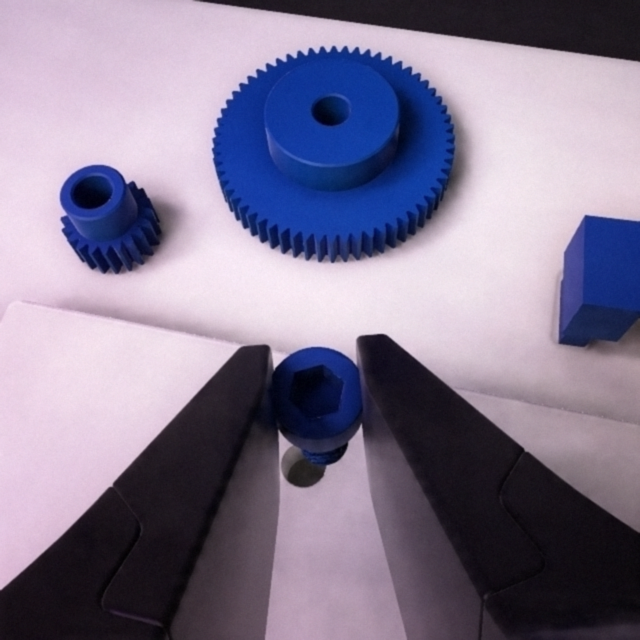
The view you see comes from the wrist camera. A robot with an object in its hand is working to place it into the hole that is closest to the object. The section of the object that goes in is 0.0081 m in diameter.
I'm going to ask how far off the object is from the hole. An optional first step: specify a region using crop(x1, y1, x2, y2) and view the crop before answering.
crop(260, 370, 440, 550)
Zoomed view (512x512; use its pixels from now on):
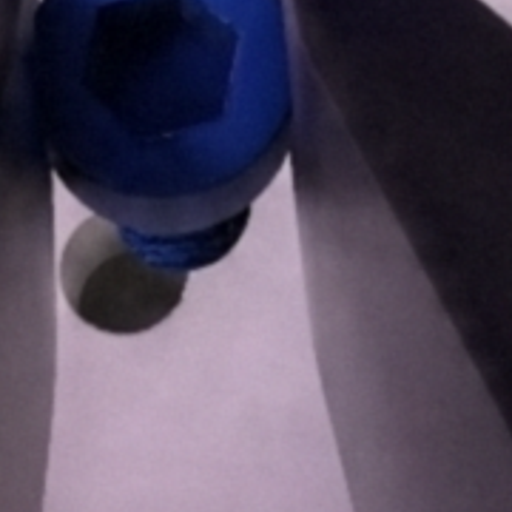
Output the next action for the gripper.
Shift the object 5.0 mm left and 1.9 mm up in the image. Then push it straight in.
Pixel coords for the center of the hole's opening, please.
(124, 269)
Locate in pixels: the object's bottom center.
(181, 202)
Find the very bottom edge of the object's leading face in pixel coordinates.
(181, 272)
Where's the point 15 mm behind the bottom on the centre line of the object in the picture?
(171, 136)
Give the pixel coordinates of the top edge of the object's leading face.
(181, 134)
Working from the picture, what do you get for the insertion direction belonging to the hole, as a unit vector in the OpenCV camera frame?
[0.04, 0.41, 0.91]
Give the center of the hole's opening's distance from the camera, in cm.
14.5 cm
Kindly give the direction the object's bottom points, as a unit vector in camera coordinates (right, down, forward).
[0.04, 0.39, 0.92]
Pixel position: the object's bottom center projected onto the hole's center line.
(96, 171)
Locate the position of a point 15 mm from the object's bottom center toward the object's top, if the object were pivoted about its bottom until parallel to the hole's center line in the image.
(171, 130)
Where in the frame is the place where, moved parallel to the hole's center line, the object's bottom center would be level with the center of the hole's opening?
(195, 295)
